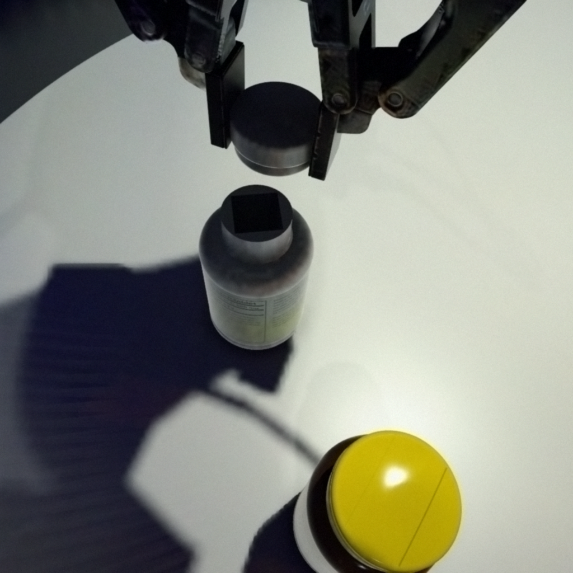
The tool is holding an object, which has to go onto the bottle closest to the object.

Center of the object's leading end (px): [276, 144]
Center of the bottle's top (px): [256, 212]
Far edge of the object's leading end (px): [276, 115]
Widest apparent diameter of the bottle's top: 73 px
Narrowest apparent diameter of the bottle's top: 57 px
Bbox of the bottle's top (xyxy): [220, 184, 292, 242]
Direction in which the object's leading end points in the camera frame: [-0.07, 0.50, 0.86]
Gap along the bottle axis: 19 mm
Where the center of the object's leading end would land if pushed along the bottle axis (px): [275, 175]

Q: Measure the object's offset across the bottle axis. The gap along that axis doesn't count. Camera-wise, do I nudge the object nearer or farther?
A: nearer

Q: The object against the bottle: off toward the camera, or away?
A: away

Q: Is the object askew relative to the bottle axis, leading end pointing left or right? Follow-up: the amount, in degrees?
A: Left, 1 deg
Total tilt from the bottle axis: 1 deg
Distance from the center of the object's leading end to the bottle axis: 23 mm
